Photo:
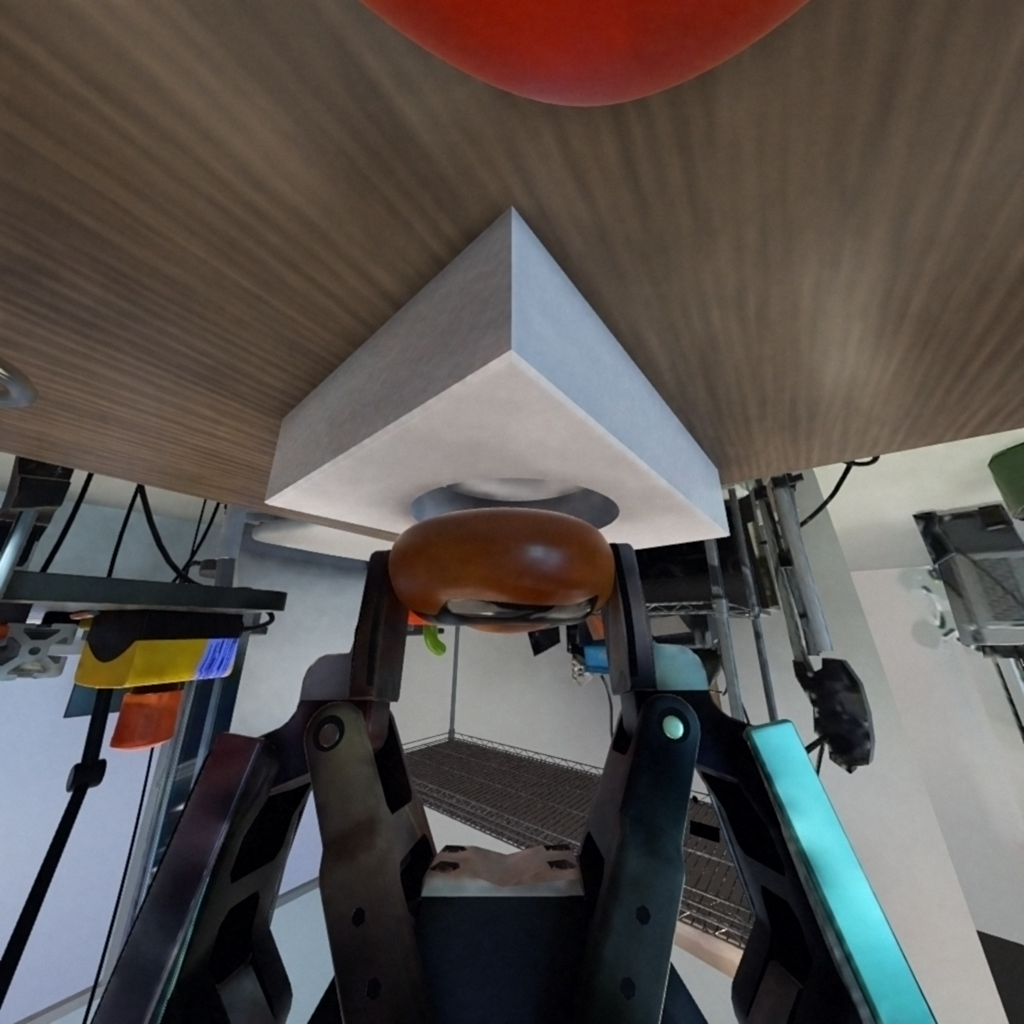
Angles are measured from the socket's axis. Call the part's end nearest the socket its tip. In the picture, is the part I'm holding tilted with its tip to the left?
Yes
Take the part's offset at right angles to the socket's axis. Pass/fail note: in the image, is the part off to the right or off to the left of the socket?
Off to the left
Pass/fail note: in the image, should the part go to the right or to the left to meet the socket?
To the right
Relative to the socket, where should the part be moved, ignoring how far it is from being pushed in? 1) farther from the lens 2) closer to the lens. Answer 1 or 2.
1
